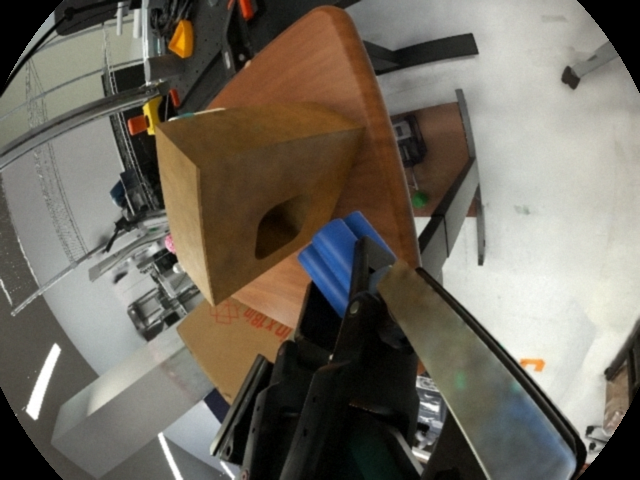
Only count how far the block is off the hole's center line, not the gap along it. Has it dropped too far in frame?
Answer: No
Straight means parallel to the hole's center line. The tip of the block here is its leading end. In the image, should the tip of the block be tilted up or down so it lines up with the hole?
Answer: down
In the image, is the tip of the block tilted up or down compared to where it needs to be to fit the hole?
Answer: up
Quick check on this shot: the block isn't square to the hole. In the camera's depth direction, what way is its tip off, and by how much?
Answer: Toward the camera, 4.5°
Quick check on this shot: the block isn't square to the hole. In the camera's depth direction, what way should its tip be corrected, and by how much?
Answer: Away from the camera, 4.5°
